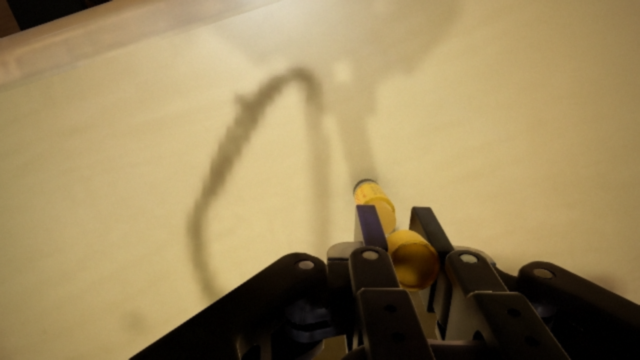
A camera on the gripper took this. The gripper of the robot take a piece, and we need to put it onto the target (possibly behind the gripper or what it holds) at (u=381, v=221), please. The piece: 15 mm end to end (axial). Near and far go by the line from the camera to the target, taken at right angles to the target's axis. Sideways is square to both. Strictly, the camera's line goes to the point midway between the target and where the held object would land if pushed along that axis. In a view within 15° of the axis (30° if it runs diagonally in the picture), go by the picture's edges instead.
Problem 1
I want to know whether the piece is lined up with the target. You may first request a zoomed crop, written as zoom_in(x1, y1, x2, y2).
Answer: zoom_in(330, 160, 450, 280)
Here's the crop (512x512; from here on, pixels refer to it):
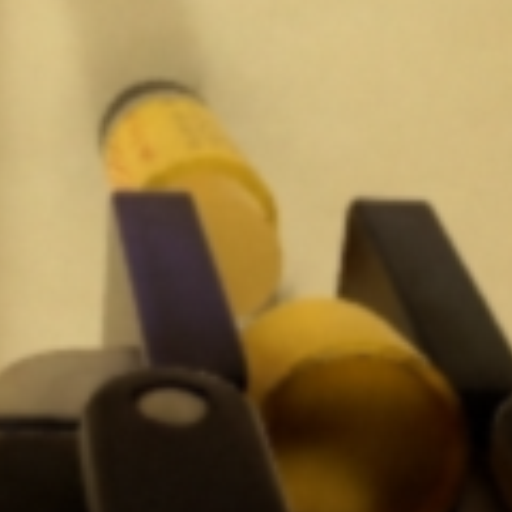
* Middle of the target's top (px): (219,261)
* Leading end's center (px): (316,395)
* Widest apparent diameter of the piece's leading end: 202 px
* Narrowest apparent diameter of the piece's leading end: 195 px
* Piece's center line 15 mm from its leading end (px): (359,451)
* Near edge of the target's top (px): (190,206)
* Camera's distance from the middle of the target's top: 17.5 cm
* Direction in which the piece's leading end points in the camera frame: [-0.01, -0.09, 1.00]
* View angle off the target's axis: 15°
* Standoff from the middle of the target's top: 29.7 mm
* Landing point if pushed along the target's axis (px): (261,295)
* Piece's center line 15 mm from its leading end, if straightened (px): (353,463)
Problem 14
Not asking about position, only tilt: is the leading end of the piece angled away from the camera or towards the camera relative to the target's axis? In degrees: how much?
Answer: Away, 2°
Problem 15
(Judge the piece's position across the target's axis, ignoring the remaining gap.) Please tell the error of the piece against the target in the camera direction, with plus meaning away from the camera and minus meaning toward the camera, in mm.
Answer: +4.6 mm
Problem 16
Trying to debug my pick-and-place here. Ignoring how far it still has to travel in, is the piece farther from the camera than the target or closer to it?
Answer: Farther
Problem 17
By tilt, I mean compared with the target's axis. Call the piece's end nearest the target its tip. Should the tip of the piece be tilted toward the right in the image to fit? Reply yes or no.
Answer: yes
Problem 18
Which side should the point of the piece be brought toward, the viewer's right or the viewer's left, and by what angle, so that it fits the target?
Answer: The viewer's right, 3°
